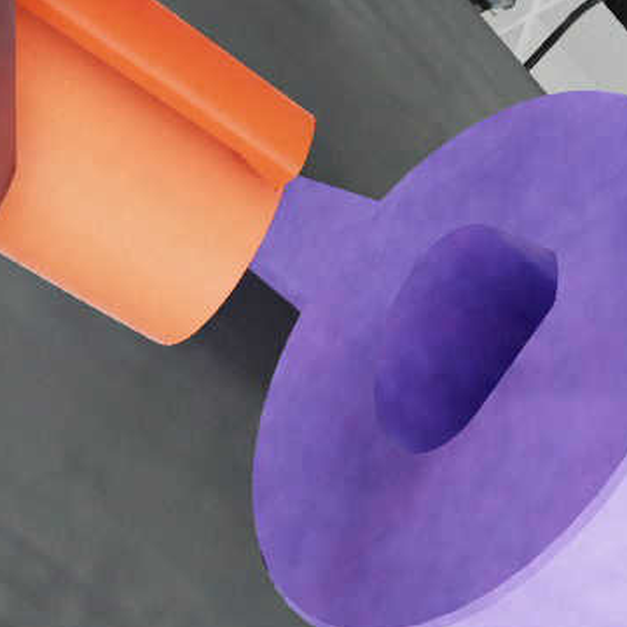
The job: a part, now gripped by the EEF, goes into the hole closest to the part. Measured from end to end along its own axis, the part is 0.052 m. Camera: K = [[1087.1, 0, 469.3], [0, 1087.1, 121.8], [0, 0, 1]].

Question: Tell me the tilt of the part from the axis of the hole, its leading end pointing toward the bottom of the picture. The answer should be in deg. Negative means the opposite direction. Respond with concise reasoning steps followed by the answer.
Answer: Leading end at [230, 216]
10 mm back along its center line: [123, 147]
If it were straight, that would be at [127, 144]
The difference has a component of 4.6 px toward the bottom of the picture
At about 13.8 px/mm, that's 4.6 / 13.8 = 0.3 mm
Its back end leans asin(0.3 / 10) = 2° that way, so its leading end points toward the top of the picture
Answer: -2
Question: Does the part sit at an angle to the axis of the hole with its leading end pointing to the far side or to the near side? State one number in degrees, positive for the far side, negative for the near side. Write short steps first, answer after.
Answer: Leading end at [230, 216]
10 mm back along its center line: [123, 147]
If it were straight, that would be at [127, 144]
The difference has a component of 1.7 px to the far side
At about 3.76 px/mm, that's 1.7 / 3.76 = 0.5 mm
Its back end leans asin(0.5 / 10) = 3° that way, so its leading end points to the near side
Answer: -3
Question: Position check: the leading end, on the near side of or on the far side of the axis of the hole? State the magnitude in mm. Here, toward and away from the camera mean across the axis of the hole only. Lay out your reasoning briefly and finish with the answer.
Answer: Leading end at [230, 216], hole at [451, 326]
Gap along the axis ≈ 26.4 mm
Pushed straight in, it lands at [455, 374]
Its miss has a component of 29.9 px to the near side
Scale that way ≈ 6.33 px/mm
Offset = 29.9 / 6.33 = 4.7 mm
Answer: Near side, 4.7 mm
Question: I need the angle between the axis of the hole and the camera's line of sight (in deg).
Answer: 55°
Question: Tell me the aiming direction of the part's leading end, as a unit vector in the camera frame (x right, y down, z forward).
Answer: [0.70, 0.56, 0.45]
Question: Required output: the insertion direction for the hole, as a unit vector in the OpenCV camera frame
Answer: [0.66, 0.58, 0.48]
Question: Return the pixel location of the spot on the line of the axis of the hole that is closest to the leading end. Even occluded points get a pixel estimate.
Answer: [238, 170]
